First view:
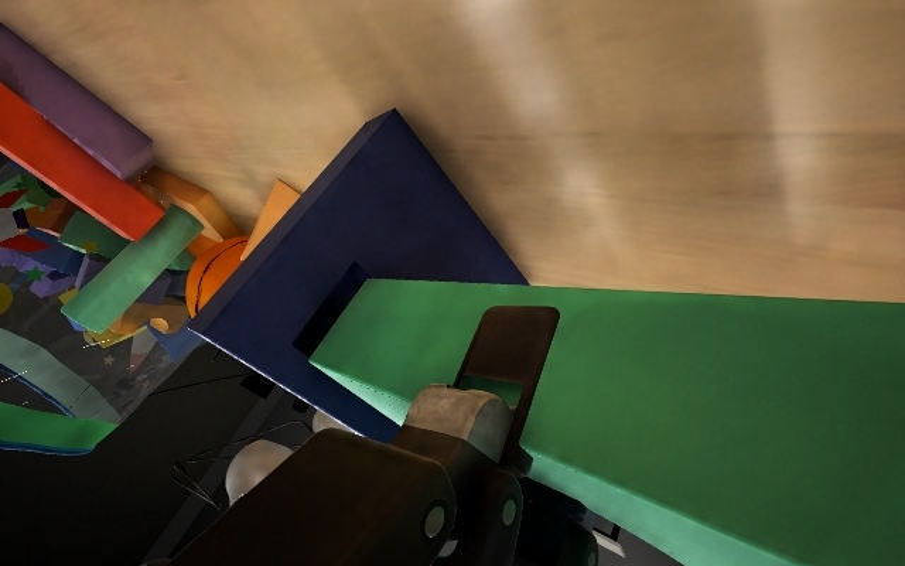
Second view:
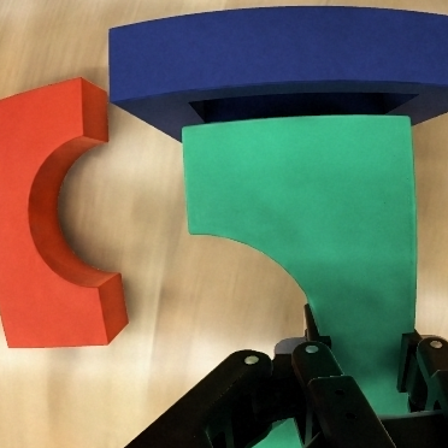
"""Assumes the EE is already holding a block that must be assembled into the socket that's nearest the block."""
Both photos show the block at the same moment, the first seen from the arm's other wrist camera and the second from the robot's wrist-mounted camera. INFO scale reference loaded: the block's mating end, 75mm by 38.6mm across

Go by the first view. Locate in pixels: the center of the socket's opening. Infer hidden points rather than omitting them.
(389, 353)
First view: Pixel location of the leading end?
(400, 368)
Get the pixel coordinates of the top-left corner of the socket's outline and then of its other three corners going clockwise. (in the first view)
(354, 259), (460, 359), (419, 435), (290, 344)
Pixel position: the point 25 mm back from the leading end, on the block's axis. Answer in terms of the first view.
(438, 379)
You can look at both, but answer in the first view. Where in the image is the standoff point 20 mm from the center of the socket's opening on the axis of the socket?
(416, 360)
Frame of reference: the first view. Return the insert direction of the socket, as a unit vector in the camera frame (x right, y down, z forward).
[-0.67, -0.02, 0.74]
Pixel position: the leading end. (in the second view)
(293, 124)
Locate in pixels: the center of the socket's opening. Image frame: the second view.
(301, 105)
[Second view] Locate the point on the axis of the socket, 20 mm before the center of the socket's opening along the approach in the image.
(305, 157)
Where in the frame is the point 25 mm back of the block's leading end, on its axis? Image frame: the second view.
(298, 191)
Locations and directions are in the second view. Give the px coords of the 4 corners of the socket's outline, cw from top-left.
(187, 102), (420, 94), (384, 114), (205, 122)
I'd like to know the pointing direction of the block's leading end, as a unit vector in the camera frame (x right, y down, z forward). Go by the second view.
[-0.07, -0.97, -0.24]
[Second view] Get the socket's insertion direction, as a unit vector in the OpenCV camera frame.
[-0.07, -0.97, -0.24]
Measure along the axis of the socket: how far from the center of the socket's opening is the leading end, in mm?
8 mm
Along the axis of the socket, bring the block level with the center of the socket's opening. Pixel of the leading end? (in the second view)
(292, 104)
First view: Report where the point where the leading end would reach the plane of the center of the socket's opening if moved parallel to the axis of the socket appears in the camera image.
(390, 365)
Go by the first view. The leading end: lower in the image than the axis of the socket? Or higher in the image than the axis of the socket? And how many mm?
Lower, 5 mm
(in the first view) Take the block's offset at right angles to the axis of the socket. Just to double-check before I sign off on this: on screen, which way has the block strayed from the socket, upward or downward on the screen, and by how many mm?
Downward, 5 mm
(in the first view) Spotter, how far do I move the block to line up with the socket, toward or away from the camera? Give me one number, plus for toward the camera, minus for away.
+2 mm
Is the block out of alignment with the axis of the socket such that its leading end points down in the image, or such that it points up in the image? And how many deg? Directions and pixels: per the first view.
Up, 0.2°
